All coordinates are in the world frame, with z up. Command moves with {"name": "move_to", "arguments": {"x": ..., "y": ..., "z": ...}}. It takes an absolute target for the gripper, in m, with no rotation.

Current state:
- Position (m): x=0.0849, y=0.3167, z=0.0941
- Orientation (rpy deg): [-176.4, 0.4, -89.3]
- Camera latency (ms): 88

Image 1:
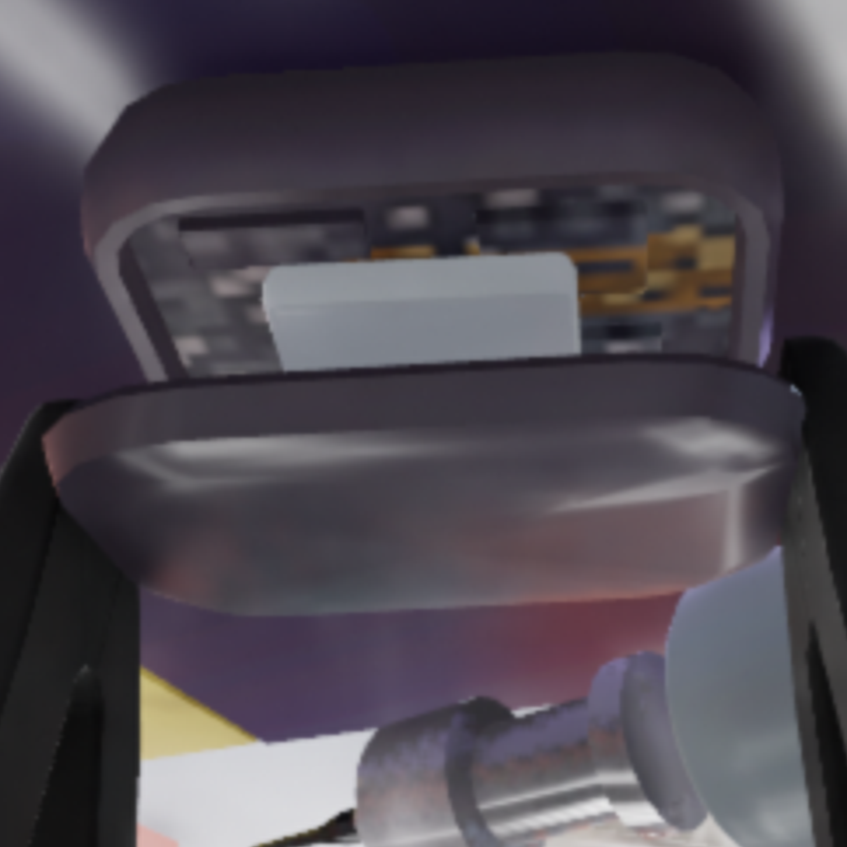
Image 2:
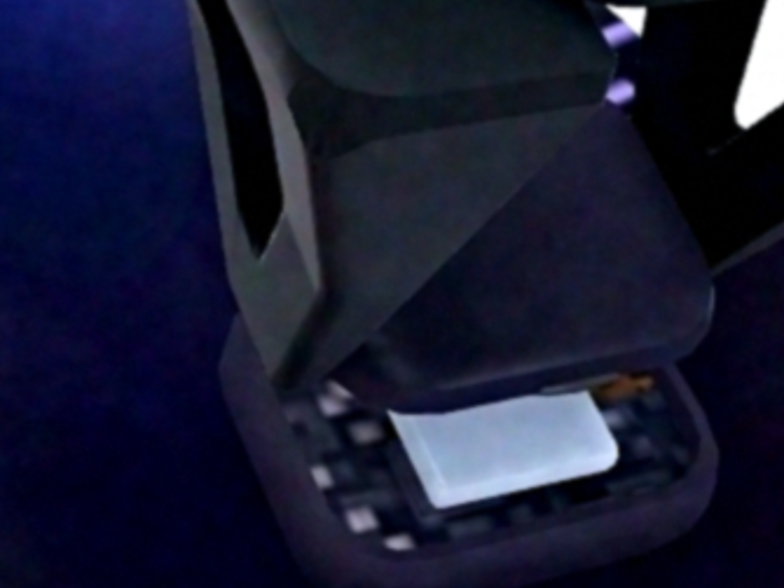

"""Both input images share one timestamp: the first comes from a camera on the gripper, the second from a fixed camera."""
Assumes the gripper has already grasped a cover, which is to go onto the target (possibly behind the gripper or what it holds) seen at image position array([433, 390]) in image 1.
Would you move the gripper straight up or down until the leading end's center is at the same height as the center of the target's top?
{"name": "move_to", "arguments": {"x": 0.0849, "y": 0.3167, "z": 0.0843}}
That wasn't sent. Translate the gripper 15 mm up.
{"name": "move_to", "arguments": {"x": 0.0849, "y": 0.3167, "z": 0.1091}}
